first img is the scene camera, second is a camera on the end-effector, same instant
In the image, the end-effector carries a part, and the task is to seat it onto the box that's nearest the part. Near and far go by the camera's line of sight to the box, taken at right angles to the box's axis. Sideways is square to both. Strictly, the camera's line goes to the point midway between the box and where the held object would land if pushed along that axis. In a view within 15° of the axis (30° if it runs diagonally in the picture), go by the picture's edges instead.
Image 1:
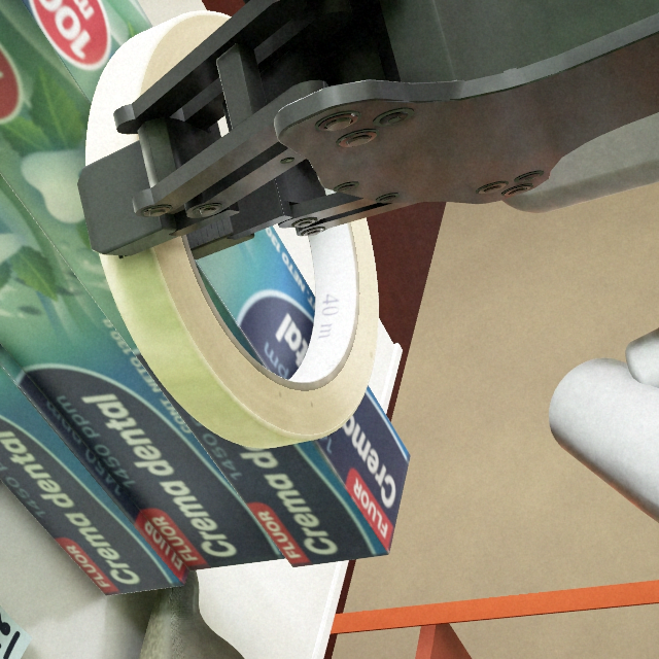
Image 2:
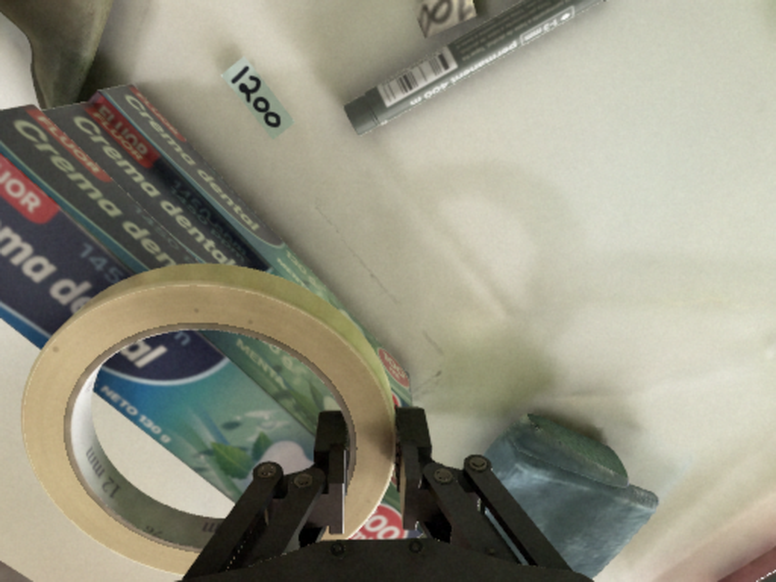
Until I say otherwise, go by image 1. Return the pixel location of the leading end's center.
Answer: (233, 237)

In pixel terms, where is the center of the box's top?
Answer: (255, 270)

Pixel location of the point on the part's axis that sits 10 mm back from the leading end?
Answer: (266, 227)

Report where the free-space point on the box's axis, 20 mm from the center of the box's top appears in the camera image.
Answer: (323, 251)

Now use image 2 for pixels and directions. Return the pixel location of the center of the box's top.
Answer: (187, 399)

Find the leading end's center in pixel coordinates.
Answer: (223, 422)

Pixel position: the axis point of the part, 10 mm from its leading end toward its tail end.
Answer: (215, 443)

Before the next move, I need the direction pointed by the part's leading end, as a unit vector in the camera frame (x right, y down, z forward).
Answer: [-0.05, -0.40, 0.91]

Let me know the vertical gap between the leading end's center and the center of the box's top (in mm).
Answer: 1 mm

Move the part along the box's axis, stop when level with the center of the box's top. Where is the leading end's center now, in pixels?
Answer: (224, 419)

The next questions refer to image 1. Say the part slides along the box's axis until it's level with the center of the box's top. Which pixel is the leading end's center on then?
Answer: (228, 239)

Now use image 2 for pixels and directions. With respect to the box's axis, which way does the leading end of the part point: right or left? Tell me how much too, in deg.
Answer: Left, 1 deg

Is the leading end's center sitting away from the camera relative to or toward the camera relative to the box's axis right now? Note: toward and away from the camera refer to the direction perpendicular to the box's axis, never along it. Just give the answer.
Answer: Away

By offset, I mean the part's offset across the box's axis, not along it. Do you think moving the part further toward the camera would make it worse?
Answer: No
